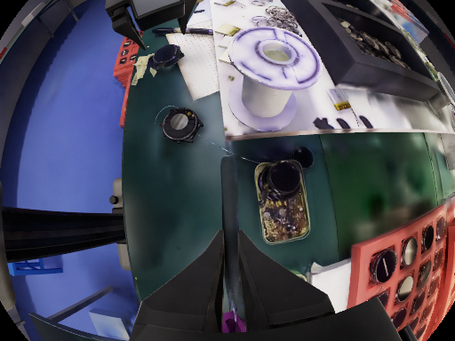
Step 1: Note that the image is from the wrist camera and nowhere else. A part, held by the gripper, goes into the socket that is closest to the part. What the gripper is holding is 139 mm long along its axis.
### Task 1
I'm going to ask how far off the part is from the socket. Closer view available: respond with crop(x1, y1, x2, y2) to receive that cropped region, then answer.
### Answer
crop(170, 241, 270, 341)
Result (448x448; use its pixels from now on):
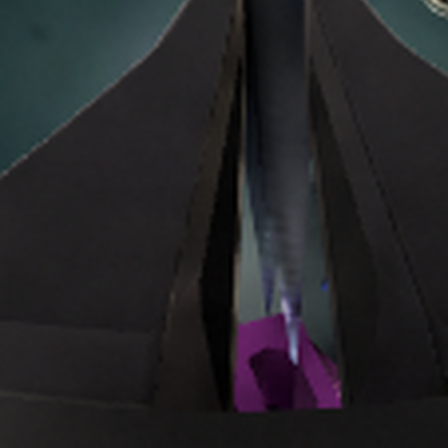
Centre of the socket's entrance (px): (282, 382)
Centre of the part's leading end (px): (281, 337)
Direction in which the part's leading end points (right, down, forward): [0.03, 0.99, 0.17]
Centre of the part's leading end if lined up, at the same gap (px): (282, 378)
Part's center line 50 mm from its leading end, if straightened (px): (282, 204)
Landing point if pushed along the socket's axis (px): (281, 342)
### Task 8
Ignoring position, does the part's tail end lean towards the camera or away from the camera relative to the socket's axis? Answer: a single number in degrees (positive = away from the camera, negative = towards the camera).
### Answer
8
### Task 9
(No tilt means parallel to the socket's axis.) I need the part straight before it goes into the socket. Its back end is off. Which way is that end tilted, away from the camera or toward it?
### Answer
Away from the camera.
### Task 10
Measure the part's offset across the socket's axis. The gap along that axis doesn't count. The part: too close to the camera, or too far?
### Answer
Too far
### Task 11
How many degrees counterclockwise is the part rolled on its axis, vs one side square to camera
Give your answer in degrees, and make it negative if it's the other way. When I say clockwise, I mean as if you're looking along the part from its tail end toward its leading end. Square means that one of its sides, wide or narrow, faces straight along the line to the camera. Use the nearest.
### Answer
22
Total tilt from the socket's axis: 8°
